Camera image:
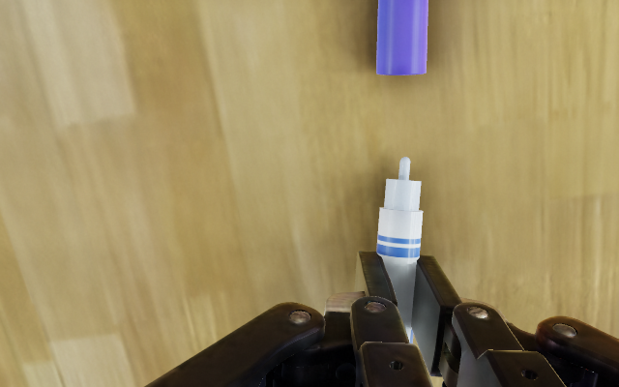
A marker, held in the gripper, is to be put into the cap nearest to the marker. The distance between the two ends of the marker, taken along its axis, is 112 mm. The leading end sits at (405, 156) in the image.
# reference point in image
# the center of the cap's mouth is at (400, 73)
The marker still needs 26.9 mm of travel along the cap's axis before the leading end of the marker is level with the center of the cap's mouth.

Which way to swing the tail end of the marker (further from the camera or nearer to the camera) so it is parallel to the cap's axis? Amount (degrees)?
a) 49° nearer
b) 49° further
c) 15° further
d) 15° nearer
c

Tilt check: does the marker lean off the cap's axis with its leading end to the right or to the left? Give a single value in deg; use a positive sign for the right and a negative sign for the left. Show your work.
Leading end at (405, 156)
30 mm back along its center line: (398, 247)
If it were straight, that would be at (402, 241)
The difference has a component of 4.4 px to the left
At about 3.0 px/mm, that's 4.4 / 3.0 = 1.5 mm
Its tail end leans asin(1.5 / 30) = 3° that way, so its leading end points to the right
So: 3

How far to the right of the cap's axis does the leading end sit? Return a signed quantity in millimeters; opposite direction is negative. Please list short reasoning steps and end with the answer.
Leading end at (405, 156), cap at (400, 73)
Gap along the axis ≈ 26.9 mm
Pushed straight in, it lands at (408, 72)
Its miss has a component of 7.2 px to the right
Scale that way ≈ 3.28 px/mm
Offset = 7.2 / 3.28 = 2.2 mm
So: 2.2

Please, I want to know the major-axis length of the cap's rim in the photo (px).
42 px

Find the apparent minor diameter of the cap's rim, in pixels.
3 px

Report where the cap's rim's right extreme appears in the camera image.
(422, 73)

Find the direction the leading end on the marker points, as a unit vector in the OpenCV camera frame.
[0.07, -1.00, -0.05]
